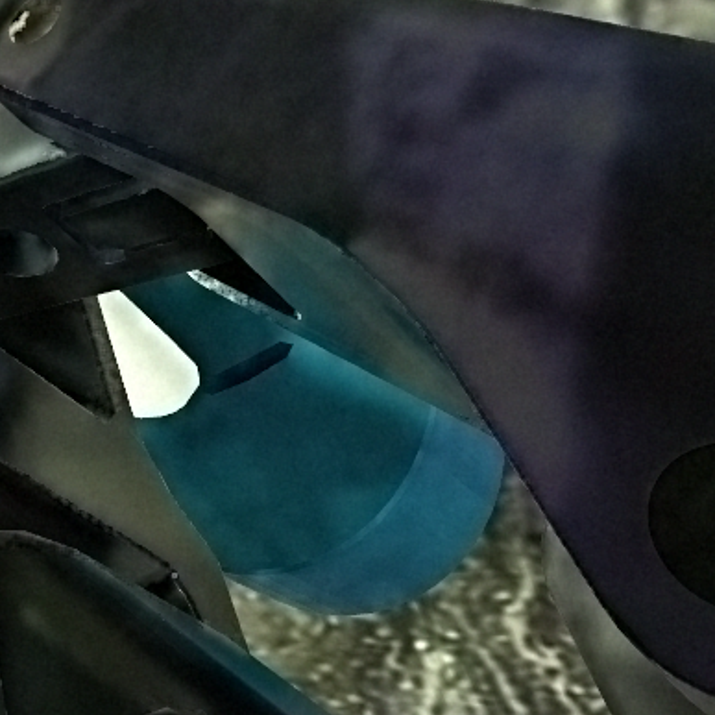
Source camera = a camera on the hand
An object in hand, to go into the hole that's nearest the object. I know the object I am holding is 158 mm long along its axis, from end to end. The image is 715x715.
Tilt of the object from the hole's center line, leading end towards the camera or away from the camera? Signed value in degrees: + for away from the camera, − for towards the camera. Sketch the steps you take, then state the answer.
If it were straight, the object would be seen about 32° from end-on
It's seen about 45° from end-on
Its tail end leans 45 - 32 = 13° away from the camera, so its leading end points towards the camera
=> -13

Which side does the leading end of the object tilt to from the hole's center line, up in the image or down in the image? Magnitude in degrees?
Down, 7°

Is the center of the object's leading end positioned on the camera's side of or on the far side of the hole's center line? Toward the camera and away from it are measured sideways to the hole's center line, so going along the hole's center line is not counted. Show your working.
Leading end at x=174, y=406, hole at x=247, y=370
Gap along the axis ≈ 5.7 mm
Pushed straight in, it lands at x=195, y=420
Its miss has a component of 19.7 px away from the camera
Scale that way ≈ 7.16 px/mm
Offset = 19.7 / 7.16 = 2.8 mm
=> Far side

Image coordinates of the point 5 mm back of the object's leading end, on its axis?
x=151, y=386

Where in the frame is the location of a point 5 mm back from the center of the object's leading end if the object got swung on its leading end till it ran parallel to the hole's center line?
x=154, y=395
